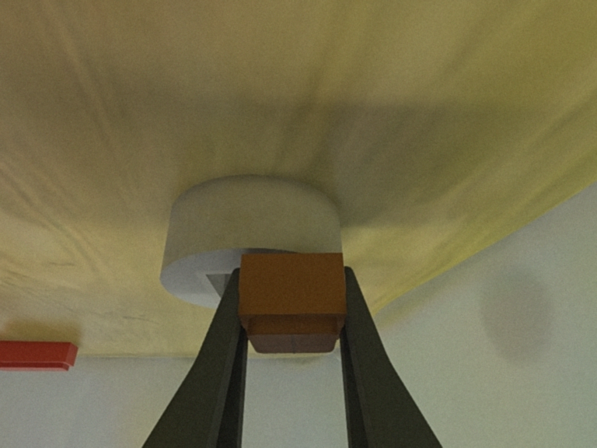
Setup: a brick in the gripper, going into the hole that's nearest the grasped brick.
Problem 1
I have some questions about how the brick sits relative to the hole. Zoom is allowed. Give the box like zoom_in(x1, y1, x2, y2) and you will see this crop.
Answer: zoom_in(180, 78, 550, 448)
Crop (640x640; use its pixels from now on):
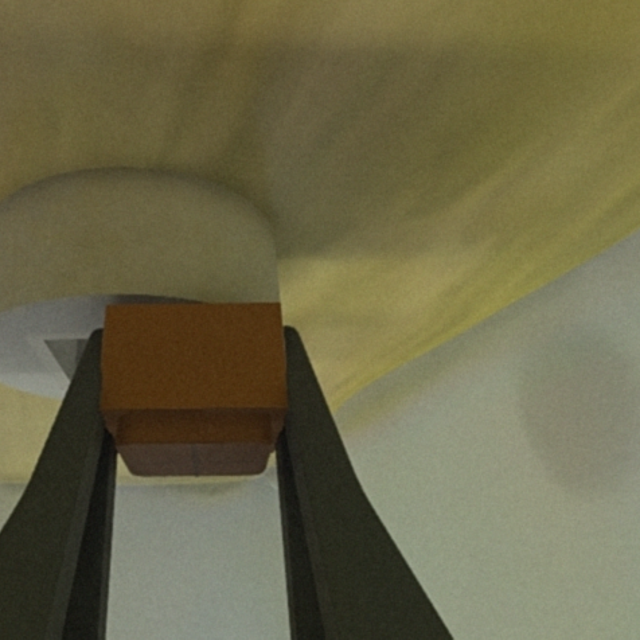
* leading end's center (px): (195, 338)
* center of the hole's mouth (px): (128, 363)
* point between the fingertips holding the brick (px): (194, 338)
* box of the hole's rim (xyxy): [42, 335, 199, 385]
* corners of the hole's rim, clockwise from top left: (42, 339), (196, 335), (199, 382), (73, 385)
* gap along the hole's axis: 2.7 mm
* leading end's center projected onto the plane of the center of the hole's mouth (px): (195, 325)
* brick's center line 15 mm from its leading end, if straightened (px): (197, 412)
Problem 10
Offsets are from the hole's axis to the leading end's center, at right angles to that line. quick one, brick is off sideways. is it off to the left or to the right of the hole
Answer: to the right
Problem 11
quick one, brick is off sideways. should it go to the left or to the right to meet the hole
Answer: to the left
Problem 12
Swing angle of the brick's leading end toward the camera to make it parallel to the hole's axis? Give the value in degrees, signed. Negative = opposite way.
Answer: 2
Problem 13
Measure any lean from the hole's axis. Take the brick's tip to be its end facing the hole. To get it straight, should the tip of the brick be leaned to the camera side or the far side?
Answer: Lean it 2° to the camera side.
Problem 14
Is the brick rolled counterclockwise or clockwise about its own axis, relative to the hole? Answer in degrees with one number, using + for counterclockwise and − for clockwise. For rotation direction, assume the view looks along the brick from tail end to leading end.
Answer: 0
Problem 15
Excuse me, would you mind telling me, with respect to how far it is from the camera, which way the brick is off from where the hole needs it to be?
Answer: Too near the camera
